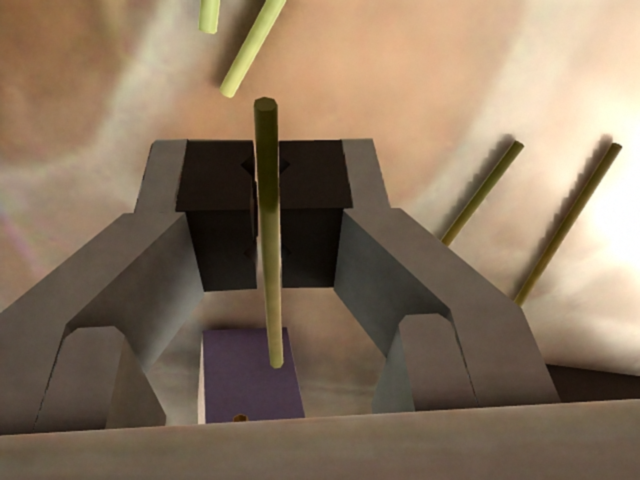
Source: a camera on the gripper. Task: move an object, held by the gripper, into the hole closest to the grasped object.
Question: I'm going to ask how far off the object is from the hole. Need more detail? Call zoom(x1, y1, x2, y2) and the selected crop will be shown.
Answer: zoom(150, 220, 380, 450)
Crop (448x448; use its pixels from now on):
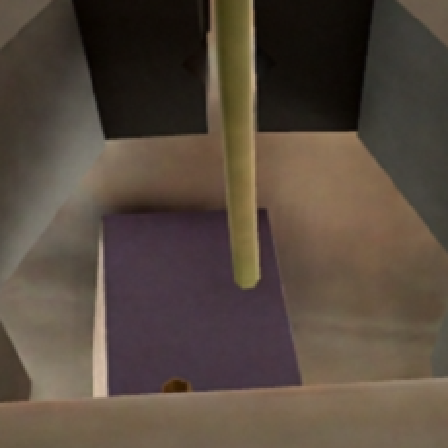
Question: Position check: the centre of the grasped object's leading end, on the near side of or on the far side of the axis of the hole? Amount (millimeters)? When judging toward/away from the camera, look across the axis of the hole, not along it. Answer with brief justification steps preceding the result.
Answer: Leading end at [246, 277], hole at [176, 392]
Gap along the axis ≈ 32.5 mm
Pushed straight in, it lands at [220, 392]
Its miss has a component of 7.0 px to the far side
Scale that way ≈ 5.51 px/mm
Offset = 7.0 / 5.51 = 1.3 mm
So: far side, 1.3 mm
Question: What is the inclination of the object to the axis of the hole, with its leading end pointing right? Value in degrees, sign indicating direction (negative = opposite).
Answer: +7
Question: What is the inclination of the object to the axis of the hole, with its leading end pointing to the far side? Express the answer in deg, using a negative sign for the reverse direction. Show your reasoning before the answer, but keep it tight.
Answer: If it were straight, the object would be seen about 37° from end-on
It's seen about 24° from end-on
Its tail end leans 37 - 24 = 13° to the near side, so its leading end points to the far side
So: +13
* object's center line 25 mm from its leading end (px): [243, 195]
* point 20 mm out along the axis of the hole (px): [188, 324]
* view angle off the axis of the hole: 30°
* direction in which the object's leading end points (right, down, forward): [-0.05, 0.62, 0.78]
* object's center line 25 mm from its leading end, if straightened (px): [273, 163]
